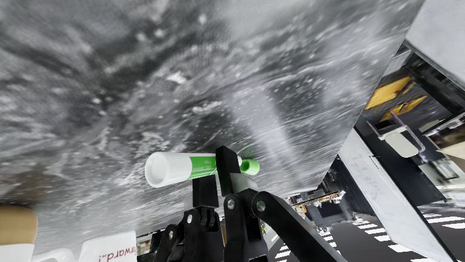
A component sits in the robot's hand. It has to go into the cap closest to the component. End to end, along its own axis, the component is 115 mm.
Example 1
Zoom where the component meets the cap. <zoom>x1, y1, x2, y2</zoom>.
<zoom>180, 110, 280, 210</zoom>
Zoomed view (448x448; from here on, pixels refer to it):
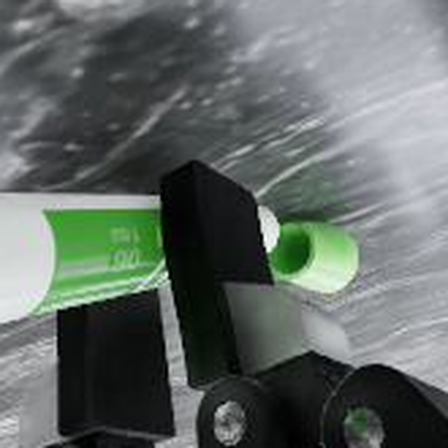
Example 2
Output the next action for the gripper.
Tilt the component's rear end 8.3 degrees up in the image and 9.8 degrees farther from the camera, pivoting on its leading end. Move the component 3 mm down in the image and 4 mm closer to the camera. Then slide it straight in.
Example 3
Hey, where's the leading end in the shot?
x=275, y=231
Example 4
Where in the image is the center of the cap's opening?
x=288, y=248
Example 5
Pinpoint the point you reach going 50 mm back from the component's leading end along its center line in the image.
x=178, y=242
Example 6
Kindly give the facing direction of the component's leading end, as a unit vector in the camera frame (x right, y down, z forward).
[0.43, 0.13, 0.89]
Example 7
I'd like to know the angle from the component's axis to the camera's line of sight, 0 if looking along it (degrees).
22.7 degrees
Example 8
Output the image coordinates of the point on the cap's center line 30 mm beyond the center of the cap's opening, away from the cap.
x=223, y=232
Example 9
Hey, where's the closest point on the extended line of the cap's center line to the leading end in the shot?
x=286, y=248
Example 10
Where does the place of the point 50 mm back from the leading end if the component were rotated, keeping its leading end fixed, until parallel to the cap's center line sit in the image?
x=153, y=198
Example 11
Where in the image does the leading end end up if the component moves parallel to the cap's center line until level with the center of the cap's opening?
x=278, y=232
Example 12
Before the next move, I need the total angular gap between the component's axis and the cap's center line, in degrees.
12.8 degrees
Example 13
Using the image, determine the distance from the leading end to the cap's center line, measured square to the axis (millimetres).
5 mm
